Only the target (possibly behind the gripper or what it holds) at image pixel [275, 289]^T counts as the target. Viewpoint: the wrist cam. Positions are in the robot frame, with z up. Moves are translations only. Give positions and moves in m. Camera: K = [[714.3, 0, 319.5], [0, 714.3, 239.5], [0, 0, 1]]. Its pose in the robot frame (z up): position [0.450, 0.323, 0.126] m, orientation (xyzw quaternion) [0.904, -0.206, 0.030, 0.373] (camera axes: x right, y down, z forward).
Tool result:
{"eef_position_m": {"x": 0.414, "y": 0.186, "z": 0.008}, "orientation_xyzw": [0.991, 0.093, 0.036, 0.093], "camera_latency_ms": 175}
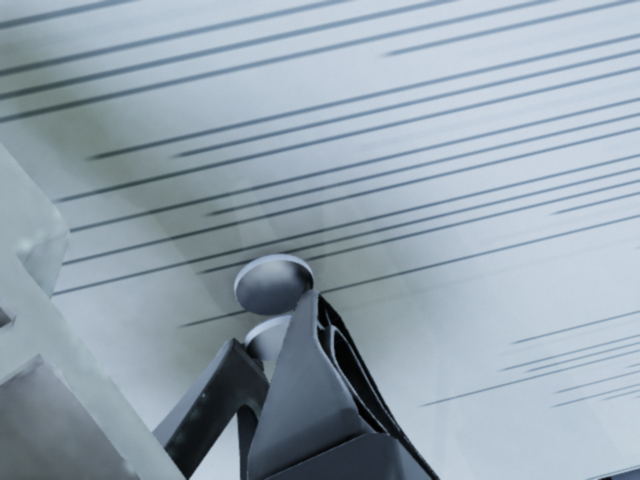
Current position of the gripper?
{"x": 0.414, "y": 0.186, "z": 0.008}

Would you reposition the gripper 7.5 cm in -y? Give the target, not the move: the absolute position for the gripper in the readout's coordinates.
{"x": 0.414, "y": 0.111, "z": 0.008}
